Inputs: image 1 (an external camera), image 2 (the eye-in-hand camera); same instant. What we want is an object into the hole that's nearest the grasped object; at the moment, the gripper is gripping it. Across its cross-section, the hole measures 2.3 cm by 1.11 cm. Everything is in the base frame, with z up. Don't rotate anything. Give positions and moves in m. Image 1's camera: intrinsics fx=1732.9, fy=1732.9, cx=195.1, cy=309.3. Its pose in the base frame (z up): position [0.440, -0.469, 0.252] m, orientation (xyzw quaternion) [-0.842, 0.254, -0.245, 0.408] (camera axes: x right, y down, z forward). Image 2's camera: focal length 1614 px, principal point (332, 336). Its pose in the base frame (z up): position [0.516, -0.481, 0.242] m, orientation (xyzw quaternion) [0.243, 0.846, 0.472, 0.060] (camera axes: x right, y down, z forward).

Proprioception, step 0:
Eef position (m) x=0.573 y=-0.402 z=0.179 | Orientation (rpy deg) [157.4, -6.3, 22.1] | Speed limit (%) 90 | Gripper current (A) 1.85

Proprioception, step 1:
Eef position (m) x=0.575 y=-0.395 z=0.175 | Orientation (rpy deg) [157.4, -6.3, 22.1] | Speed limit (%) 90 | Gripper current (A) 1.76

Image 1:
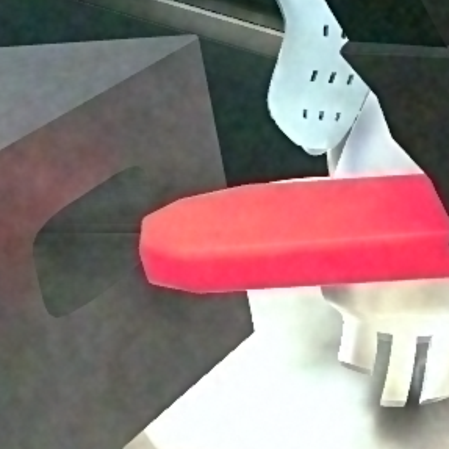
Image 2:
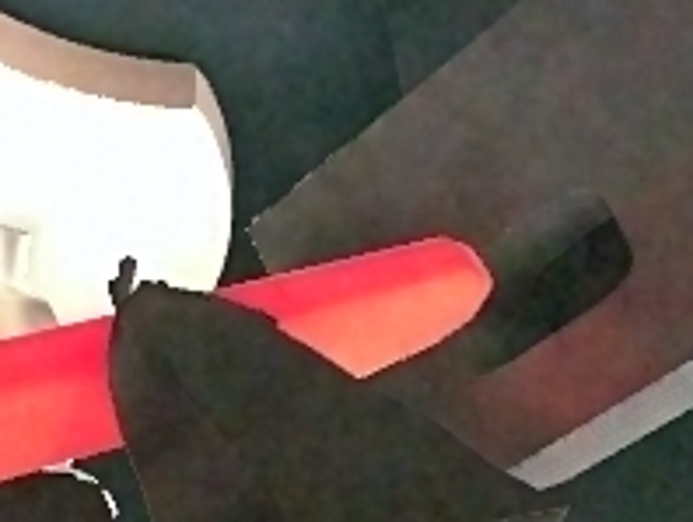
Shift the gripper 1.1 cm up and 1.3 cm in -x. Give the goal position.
x=0.562 y=-0.395 z=0.186
